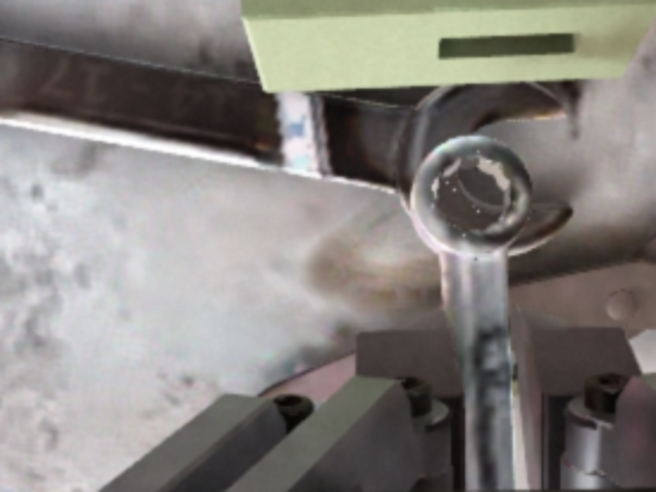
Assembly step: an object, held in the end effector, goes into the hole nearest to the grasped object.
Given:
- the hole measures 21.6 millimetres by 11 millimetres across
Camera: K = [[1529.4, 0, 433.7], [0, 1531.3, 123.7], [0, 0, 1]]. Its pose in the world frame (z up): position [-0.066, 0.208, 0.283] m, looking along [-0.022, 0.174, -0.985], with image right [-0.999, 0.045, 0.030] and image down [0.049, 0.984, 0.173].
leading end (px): [468, 140]
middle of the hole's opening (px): [509, 46]
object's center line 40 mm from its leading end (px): [484, 407]
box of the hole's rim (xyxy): [437, 32, 583, 59]
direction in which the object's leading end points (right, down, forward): [-0.05, -0.97, 0.24]
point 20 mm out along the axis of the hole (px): [517, 174]
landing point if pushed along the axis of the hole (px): [463, 52]

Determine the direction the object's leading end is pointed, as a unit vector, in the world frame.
[0.00, -0.91, -0.41]

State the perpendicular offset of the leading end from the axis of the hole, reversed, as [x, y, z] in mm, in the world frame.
[-6.9, -0.9, 2.1]

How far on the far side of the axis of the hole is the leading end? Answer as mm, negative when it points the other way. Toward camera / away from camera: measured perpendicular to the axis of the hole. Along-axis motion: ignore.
1.9

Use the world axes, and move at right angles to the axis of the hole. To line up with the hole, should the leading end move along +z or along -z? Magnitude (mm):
+z, 2.1 mm

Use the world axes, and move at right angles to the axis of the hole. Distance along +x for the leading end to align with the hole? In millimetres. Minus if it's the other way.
-6.9

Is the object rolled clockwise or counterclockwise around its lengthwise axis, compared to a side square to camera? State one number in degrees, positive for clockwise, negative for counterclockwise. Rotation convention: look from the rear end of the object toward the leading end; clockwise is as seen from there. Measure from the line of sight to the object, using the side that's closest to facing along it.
6

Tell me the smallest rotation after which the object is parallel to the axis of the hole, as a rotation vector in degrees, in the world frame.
[0, 0, 0]

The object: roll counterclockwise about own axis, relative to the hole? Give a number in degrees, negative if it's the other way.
-3
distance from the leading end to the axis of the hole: 7.3 mm
